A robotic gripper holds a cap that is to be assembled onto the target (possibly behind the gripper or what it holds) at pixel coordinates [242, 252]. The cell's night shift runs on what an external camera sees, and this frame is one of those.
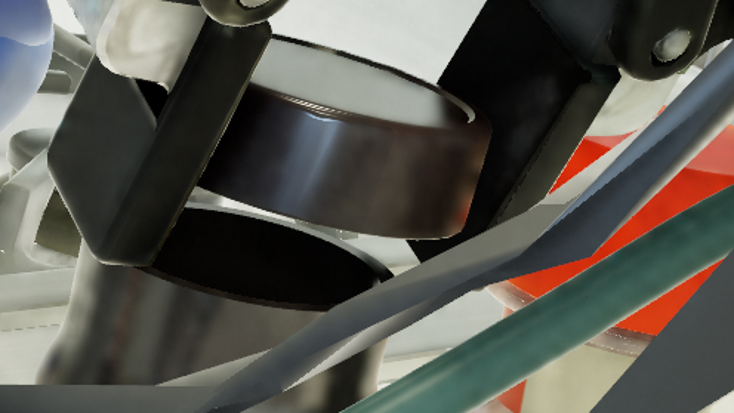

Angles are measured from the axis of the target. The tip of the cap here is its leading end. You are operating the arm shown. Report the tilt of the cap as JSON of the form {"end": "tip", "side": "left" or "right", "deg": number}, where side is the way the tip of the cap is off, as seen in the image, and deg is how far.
{"end": "tip", "side": "left", "deg": 4}
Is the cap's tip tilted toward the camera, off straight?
Yes.
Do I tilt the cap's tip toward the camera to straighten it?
No.
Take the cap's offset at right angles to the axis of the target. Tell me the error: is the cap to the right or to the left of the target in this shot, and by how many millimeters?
To the right, 4.0 millimeters
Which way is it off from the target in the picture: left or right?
Right
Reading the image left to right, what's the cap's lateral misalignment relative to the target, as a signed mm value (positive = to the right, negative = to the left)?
+4.0 mm
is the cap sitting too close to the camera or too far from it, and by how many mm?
too far from the camera, 5.1 mm
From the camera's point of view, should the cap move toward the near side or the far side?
Toward the near side.
